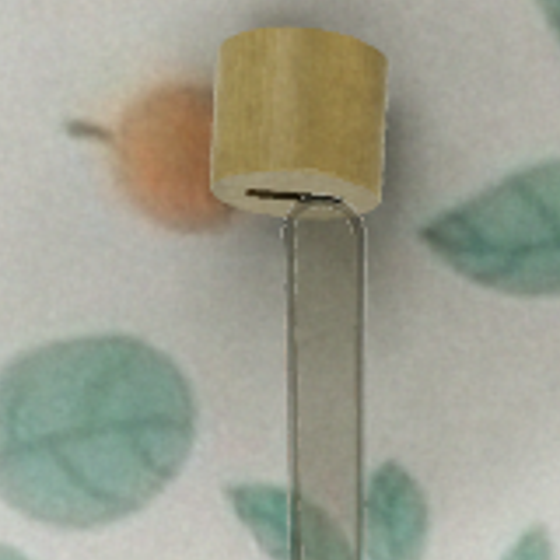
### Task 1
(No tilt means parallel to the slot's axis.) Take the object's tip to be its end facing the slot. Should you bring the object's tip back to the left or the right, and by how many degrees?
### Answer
The right, 4°
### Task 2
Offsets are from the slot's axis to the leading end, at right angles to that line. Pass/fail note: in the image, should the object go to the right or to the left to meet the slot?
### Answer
To the left
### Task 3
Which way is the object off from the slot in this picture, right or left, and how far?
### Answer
Right, 3.7 mm
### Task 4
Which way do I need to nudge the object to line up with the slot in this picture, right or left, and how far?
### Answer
Left, 3.7 mm
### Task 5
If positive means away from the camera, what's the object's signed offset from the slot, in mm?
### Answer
-4.3 mm
